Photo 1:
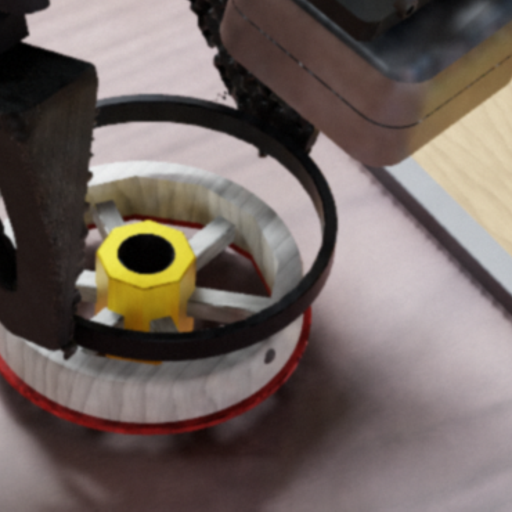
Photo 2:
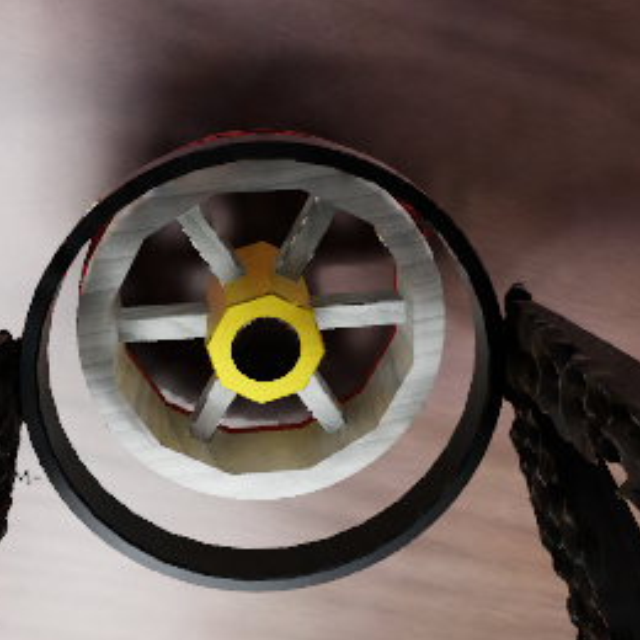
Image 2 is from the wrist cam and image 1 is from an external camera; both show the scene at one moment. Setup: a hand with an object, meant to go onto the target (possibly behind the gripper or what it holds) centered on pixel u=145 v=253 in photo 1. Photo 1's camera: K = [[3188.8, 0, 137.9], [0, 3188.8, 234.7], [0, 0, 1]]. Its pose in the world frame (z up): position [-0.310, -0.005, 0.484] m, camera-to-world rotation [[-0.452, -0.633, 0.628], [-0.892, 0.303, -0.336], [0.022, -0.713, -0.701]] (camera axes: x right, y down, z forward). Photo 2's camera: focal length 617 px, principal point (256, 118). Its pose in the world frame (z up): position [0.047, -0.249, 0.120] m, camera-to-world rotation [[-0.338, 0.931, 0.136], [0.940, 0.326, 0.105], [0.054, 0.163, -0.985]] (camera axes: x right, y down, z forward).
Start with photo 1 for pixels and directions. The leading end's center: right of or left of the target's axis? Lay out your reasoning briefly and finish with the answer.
Leading end at (158, 233), target at (145, 253)
Gap along the axis ≈ 6.9 mm
Pushed straight on, it lands at (157, 257)
Its miss has a component of 12.0 px right
Scale that way ≈ 4.9 px/mm
Offset = 12.0 / 4.9 = 2.4 mm
Answer: right
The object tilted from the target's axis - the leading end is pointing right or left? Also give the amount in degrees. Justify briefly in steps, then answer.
Leading end at (158, 233)
10 mm back along its center line: (160, 197)
If it were straight, that would be at (159, 197)
The difference has a component of 0.8 px right
At about 4.99 px/mm, that's 0.8 / 4.99 = 0.2 mm
Its rear end leans asin(0.2 / 10) = 1° that way, so its leading end points left
Answer: left, 1°
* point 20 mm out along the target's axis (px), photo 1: (147, 182)
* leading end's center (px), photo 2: (264, 359)
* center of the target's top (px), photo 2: (266, 350)
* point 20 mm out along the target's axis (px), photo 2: (276, 429)
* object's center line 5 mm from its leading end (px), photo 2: (266, 377)
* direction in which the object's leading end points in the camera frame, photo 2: [-0.04, -0.16, 0.99]
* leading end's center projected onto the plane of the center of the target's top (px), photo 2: (261, 336)
